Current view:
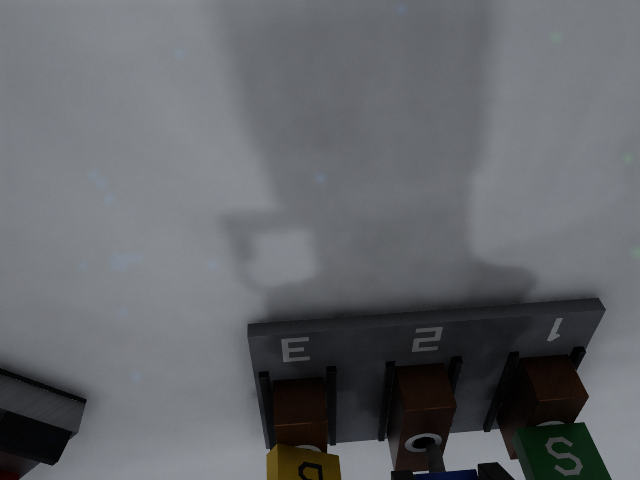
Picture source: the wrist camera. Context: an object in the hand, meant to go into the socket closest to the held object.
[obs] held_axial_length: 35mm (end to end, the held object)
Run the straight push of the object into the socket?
No. Swing the object's tail end 8 degrees toward the camera, pivoting on its leading end. Shift the object 2.8 mm left and 1.8 mm toward the camera. Then guide it straight in.
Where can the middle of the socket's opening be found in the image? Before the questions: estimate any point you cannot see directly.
x=423, y=442
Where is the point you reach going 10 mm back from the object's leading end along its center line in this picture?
x=437, y=472
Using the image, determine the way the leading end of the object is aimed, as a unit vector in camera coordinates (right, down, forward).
[-0.08, -0.76, 0.64]
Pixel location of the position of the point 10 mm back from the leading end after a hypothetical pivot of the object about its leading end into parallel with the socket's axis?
x=438, y=471
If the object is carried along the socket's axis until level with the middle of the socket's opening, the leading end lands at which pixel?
x=431, y=443
